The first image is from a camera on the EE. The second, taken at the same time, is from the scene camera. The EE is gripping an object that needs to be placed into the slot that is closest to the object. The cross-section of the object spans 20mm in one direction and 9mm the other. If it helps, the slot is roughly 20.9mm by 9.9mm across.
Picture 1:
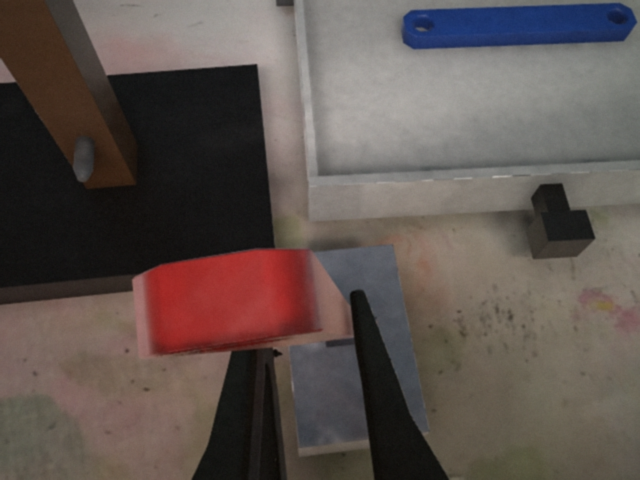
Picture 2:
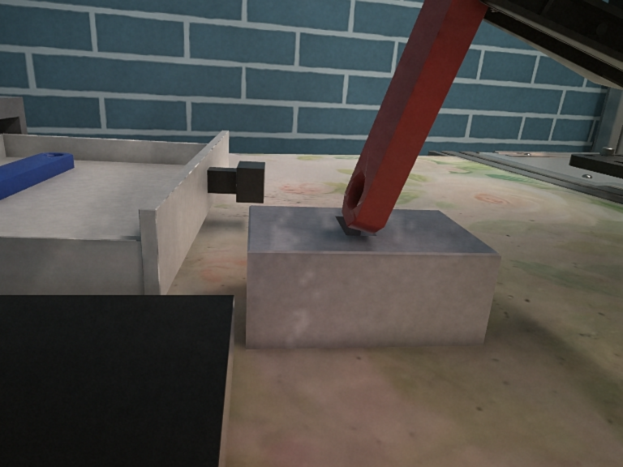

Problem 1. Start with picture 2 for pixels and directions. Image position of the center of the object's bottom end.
[357, 223]
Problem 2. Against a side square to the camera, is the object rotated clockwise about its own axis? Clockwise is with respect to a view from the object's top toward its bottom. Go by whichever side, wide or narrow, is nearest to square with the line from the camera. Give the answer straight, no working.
No
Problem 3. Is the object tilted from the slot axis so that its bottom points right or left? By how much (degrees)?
Left, 17°
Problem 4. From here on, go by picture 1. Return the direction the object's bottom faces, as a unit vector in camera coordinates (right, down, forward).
[0.09, 0.17, 0.98]
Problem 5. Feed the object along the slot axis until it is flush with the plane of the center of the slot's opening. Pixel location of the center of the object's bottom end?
[329, 330]
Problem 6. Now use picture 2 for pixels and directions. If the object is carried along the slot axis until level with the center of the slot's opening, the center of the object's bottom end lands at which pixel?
[356, 233]
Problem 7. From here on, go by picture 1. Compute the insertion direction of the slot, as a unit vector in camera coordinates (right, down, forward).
[-0.02, 0.44, 0.90]
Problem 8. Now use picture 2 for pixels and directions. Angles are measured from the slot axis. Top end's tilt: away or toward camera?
toward
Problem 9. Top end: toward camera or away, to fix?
away
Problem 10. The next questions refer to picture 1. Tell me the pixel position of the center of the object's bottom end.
[329, 328]
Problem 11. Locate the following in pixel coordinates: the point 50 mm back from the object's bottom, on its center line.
[316, 325]
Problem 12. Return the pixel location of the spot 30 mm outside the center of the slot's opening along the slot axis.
[358, 304]
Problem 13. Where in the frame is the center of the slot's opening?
[351, 331]
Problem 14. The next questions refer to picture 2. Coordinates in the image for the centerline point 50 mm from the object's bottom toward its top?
[428, 62]
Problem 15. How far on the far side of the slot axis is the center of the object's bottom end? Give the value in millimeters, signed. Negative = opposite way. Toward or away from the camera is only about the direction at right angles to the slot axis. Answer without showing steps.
-8.5
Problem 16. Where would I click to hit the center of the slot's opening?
[354, 225]
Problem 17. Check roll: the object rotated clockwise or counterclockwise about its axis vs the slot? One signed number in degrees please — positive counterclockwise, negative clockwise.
1
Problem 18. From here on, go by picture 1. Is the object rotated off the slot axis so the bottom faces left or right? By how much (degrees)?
Right, 3°
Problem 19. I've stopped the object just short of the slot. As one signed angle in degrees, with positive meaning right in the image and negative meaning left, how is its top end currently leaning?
-3°
